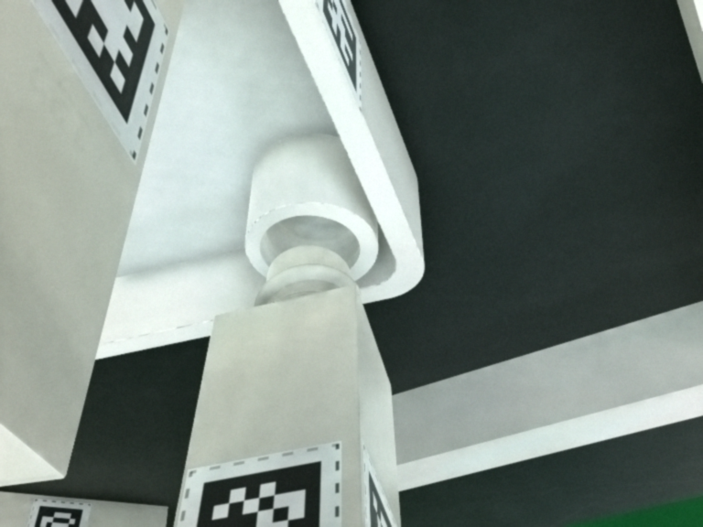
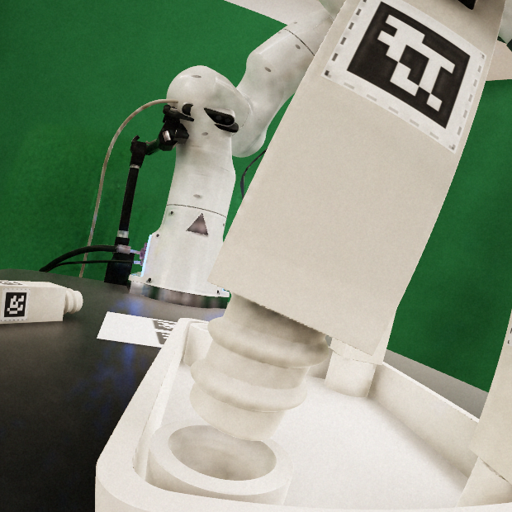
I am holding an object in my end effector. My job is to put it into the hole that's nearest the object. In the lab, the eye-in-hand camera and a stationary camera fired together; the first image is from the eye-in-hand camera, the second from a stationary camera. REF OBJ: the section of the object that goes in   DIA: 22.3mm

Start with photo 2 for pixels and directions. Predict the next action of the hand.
Swing the object's tail end 12° left and 3° away from the camera, pivoting on its leading end. Then guide it straight in.
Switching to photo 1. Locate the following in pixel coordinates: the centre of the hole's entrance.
(309, 249)
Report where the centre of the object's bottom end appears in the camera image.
(309, 277)
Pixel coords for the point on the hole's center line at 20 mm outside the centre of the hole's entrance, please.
(306, 315)
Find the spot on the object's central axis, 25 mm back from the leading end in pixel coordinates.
(306, 349)
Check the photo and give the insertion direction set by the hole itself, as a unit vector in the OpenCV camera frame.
[0.00, -0.76, 0.65]
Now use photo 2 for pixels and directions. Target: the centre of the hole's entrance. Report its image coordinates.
(223, 449)
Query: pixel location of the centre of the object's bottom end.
(231, 414)
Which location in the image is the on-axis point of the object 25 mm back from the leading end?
(282, 309)
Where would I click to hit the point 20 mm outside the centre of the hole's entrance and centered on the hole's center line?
(241, 365)
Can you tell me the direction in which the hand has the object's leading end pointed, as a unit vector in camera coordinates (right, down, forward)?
[-0.41, 0.89, 0.22]
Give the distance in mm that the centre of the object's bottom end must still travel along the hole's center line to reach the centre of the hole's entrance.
8.9 mm
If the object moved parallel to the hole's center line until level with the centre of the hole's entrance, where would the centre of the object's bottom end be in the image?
(223, 450)
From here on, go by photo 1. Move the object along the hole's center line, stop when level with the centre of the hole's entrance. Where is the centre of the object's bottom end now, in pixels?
(310, 249)
